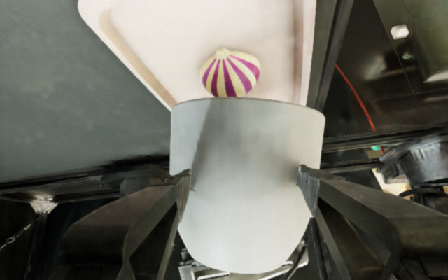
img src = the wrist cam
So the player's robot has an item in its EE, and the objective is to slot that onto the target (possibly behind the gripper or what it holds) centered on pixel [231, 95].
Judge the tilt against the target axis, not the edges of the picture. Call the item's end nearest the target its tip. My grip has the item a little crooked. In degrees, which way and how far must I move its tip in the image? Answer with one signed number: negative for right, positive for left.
9°
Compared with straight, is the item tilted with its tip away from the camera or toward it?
It's tilted with its tip toward the camera.
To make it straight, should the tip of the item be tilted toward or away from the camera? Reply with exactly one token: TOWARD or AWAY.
AWAY
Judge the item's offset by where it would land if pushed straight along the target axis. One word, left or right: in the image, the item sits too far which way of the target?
right
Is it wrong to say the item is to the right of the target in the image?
No
